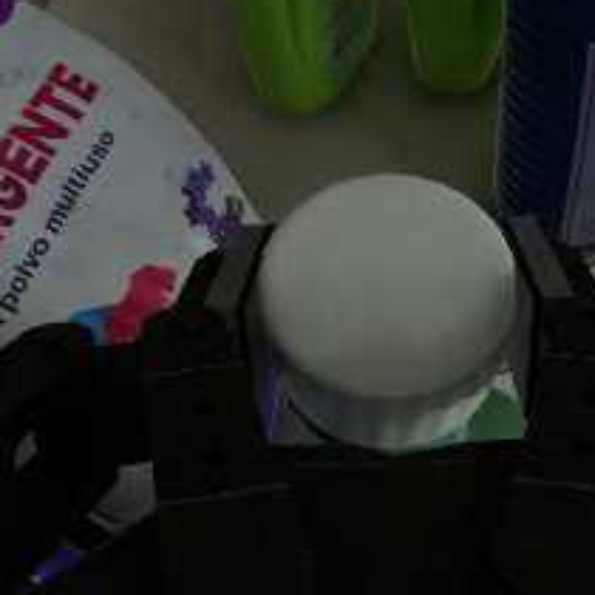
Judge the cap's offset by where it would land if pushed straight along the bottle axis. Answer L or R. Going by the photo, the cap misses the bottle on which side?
R
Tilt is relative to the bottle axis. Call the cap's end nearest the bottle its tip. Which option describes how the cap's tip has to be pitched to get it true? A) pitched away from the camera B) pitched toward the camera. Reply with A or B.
B
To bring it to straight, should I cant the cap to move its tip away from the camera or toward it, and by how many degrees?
Tip toward the camera, 13°
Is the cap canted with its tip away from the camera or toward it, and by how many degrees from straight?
Tip away from the camera, 13°
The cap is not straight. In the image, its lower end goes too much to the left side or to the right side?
left
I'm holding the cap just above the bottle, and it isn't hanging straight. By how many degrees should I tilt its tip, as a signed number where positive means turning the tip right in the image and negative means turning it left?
2°
